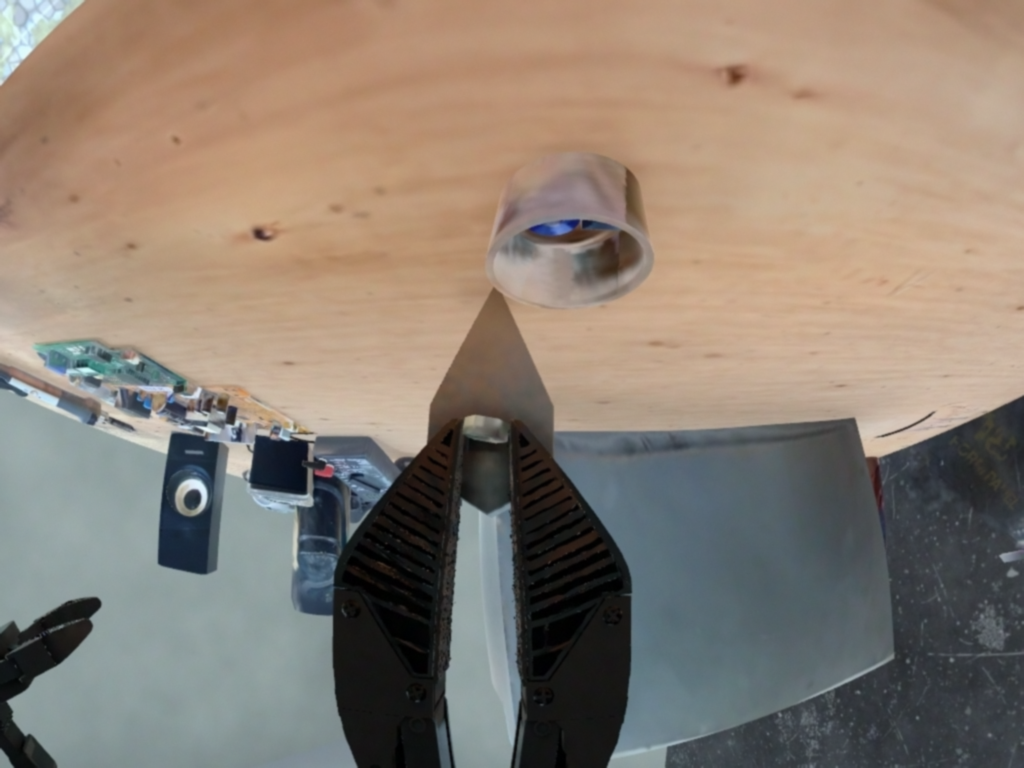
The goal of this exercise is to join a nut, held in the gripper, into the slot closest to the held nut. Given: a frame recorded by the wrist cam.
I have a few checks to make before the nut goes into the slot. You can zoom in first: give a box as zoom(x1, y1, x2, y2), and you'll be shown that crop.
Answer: zoom(440, 390, 540, 490)
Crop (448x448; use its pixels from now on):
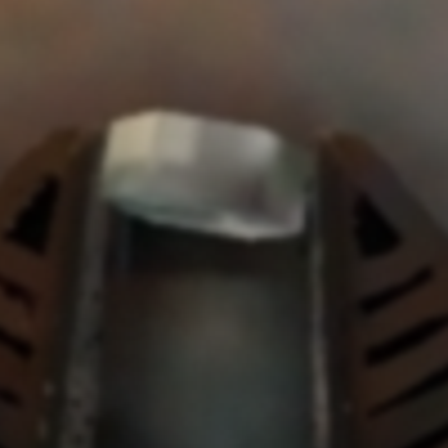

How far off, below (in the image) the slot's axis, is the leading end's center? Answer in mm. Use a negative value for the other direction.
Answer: -0.3

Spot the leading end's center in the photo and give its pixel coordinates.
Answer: (208, 193)

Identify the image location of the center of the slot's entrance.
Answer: (222, 227)

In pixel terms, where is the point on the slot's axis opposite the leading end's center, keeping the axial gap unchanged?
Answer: (212, 198)

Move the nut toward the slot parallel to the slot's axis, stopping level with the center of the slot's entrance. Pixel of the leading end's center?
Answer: (218, 222)

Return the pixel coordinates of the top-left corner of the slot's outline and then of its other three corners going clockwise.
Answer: (119, 177), (330, 181), (328, 277), (114, 272)

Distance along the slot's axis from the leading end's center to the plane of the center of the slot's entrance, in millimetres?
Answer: Hard to tell when looking along the axis: probably 0 to 14 mm. A side view would settle it.

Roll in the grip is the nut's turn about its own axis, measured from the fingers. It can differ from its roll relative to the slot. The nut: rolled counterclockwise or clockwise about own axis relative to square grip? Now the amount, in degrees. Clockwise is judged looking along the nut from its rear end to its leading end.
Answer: clockwise, 8.7°

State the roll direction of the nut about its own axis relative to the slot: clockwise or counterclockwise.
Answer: clockwise

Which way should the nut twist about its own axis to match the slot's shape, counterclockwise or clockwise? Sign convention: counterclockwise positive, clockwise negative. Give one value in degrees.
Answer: 7.9

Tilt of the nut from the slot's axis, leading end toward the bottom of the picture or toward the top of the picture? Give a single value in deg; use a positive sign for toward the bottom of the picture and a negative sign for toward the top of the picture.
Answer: -3.2

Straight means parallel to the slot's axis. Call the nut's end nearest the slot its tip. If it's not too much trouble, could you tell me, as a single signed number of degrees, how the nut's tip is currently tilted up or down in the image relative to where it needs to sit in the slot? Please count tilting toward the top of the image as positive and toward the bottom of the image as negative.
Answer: +3.2°
